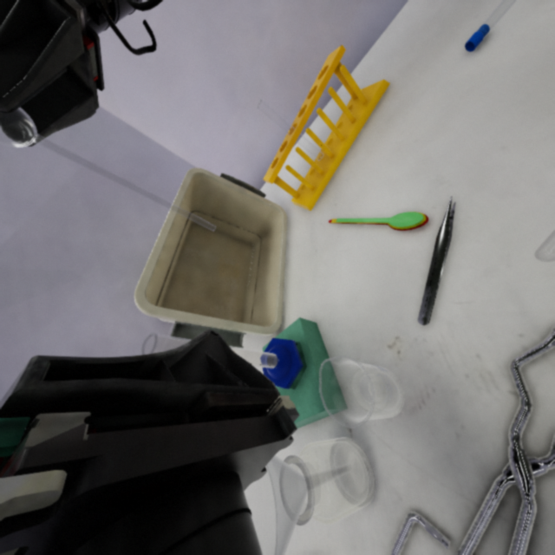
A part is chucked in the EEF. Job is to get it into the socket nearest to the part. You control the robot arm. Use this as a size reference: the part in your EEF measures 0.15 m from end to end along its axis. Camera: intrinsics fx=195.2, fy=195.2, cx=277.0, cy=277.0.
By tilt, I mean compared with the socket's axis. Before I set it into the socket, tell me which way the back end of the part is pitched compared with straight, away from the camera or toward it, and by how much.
Toward the camera by 15.9°
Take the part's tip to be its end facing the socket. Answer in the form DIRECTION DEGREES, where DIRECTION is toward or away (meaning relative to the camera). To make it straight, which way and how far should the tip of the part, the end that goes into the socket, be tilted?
toward 15.9
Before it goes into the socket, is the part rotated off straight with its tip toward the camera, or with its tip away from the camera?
It's rotated with its tip away from the camera.
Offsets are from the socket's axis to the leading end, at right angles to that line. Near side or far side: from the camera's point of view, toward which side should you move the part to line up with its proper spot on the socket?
Far side
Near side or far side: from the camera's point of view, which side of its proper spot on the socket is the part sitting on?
Near side
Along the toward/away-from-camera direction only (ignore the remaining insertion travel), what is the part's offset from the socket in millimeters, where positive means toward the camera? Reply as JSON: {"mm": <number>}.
{"mm": 6}
